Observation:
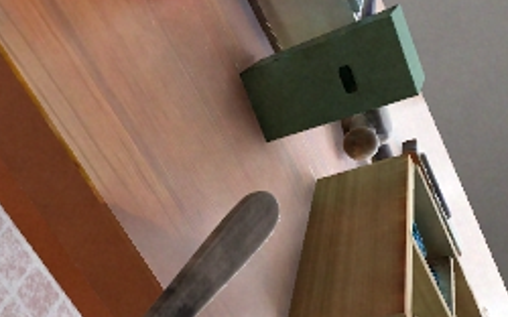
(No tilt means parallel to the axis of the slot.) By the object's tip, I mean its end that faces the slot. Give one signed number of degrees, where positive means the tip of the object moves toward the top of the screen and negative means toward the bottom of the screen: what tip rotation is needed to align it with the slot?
-20
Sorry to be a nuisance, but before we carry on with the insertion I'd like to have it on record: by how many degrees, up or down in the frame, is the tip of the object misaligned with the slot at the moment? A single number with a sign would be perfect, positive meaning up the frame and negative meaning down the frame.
+20°
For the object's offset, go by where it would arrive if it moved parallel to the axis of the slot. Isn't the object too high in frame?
Yes
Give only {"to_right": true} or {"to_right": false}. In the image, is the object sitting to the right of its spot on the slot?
{"to_right": true}
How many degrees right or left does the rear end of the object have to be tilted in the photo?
14° right.
